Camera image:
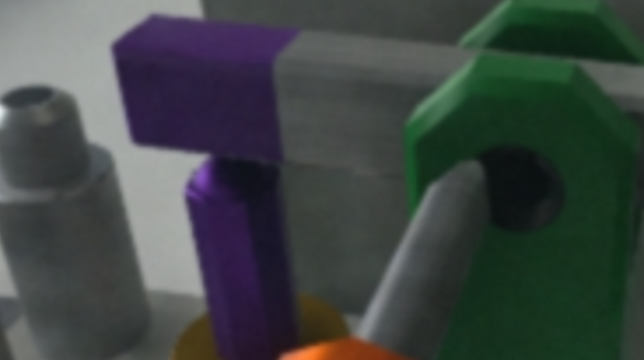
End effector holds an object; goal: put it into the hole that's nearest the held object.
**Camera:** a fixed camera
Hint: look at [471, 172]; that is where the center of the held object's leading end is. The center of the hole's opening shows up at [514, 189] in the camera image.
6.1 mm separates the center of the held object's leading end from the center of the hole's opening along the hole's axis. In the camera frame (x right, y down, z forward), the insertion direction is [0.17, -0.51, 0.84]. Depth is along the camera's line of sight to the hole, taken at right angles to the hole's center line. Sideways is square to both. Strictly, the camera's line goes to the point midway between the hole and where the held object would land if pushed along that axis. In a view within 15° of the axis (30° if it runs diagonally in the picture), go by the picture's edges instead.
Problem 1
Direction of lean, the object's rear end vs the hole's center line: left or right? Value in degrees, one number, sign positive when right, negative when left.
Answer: +2
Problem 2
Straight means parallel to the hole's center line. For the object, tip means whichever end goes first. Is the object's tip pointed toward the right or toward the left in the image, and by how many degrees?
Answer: Toward the left, 2°
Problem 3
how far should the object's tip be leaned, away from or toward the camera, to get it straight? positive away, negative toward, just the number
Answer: -2°
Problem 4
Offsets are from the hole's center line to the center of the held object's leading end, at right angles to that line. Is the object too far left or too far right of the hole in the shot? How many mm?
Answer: Left, 4.6 mm
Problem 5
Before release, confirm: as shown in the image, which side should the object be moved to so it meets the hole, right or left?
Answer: Right
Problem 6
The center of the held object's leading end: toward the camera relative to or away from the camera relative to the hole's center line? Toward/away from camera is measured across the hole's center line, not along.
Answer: toward
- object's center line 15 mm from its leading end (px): [432, 262]
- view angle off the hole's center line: 34°
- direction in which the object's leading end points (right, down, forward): [0.13, -0.49, 0.86]
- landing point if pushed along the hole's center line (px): [487, 142]
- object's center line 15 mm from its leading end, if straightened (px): [426, 264]
